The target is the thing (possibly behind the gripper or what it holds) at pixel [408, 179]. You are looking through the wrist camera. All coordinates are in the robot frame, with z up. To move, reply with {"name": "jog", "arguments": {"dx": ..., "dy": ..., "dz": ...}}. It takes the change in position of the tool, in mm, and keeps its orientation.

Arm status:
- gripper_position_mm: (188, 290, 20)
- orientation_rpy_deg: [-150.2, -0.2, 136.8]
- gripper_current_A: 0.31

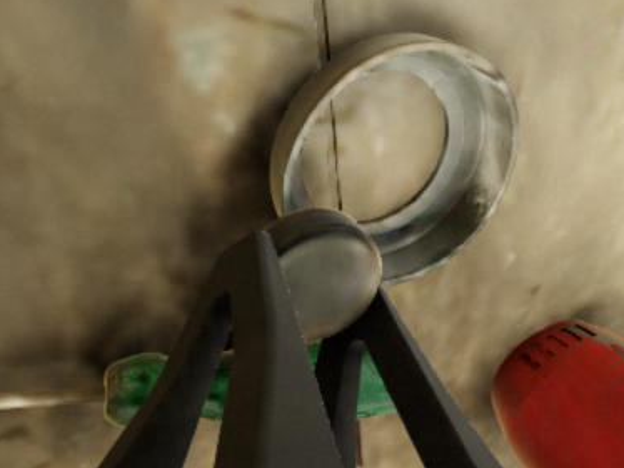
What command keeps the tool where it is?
{"name": "jog", "arguments": {"dx": 0, "dy": 0, "dz": 0}}
